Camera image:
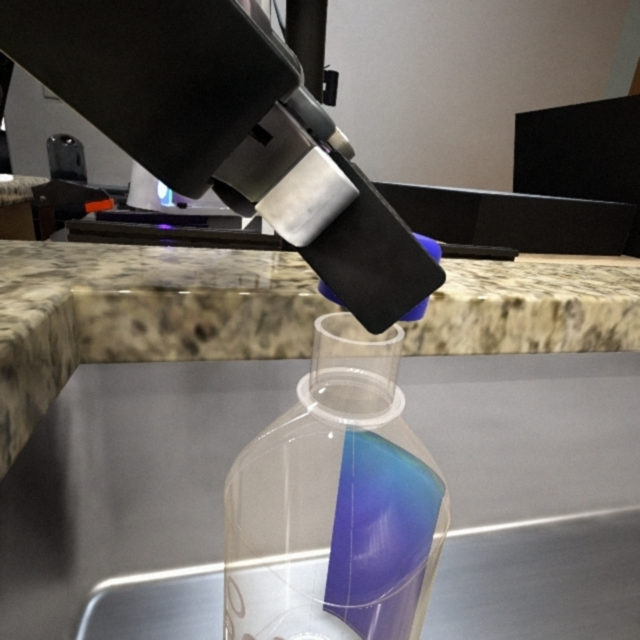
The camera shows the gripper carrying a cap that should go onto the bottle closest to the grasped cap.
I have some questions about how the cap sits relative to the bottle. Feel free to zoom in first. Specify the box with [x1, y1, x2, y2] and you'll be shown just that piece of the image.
[260, 200, 470, 410]
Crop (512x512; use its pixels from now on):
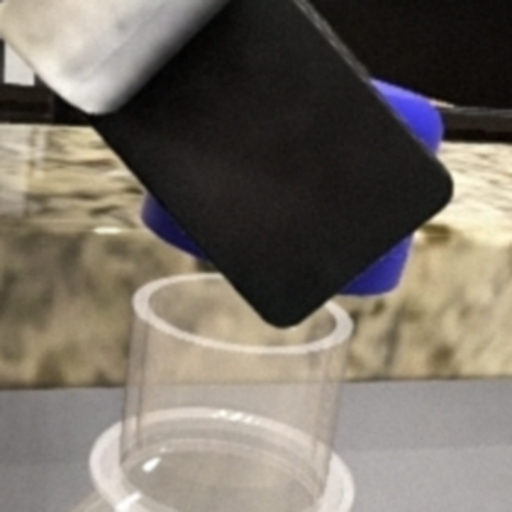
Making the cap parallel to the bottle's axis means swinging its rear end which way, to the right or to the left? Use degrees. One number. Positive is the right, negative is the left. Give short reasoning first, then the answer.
Bottom at (267, 246)
10 mm back along its center line: (292, 160)
If it were straight, that would be at (279, 159)
The difference has a component of 12.9 px to the right
At about 9.2 px/mm, that's 12.9 / 9.2 = 1.4 mm
Its rear end leans asin(1.4 / 10) = 8° that way, so its bottom points to the left
=> -8
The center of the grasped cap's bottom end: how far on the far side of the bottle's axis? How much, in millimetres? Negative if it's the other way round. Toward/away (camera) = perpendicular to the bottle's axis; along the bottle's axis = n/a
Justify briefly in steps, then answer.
Bottom at (267, 246), bottle at (242, 309)
Gap along the axis ≈ 7.7 mm
Pushed straight on, it lands at (259, 309)
Its miss has a component of 2.2 px further from the camera
Scale that way ≈ 2.96 px/mm
Offset = 2.2 / 2.96 = 0.7 mm
=> +0.7
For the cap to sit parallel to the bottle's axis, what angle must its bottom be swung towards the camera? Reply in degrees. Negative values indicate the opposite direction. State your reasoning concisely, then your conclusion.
Bottom at (267, 246)
10 mm back along its center line: (292, 160)
If it were straight, that would be at (279, 159)
The difference has a component of 0.8 px further from the camera
At about 1.82 px/mm, that's 0.8 / 1.82 = 0.4 mm
Its rear end leans asin(0.4 / 10) = 2° that way, so its bottom points nearer to the camera
=> -2
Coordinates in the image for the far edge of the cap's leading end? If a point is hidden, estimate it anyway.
(269, 218)
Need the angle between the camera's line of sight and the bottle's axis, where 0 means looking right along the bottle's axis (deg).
70
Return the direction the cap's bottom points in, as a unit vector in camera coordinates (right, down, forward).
[-0.23, 0.92, 0.31]
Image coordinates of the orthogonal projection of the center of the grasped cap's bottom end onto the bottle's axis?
(250, 246)
